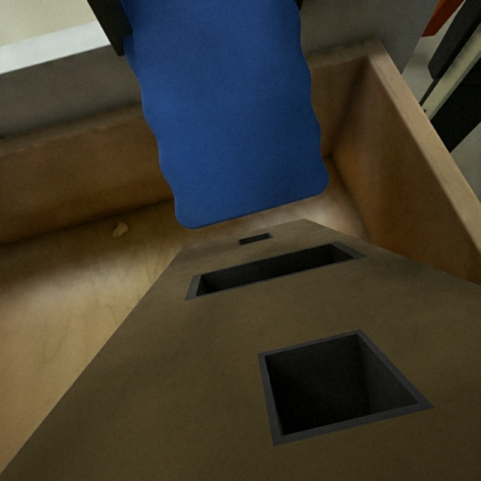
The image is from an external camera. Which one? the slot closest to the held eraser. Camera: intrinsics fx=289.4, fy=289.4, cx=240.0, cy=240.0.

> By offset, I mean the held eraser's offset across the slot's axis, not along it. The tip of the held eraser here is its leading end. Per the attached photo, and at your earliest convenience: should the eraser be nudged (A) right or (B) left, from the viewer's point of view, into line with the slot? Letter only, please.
A
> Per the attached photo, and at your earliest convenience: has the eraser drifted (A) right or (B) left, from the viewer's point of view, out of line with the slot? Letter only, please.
B
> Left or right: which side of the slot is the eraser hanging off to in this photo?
left
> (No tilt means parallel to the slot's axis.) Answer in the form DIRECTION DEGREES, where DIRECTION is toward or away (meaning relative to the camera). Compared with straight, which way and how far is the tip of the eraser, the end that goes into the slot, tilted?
away 3
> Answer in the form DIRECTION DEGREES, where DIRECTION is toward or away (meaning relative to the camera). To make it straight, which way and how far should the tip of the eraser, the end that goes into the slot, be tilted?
toward 3
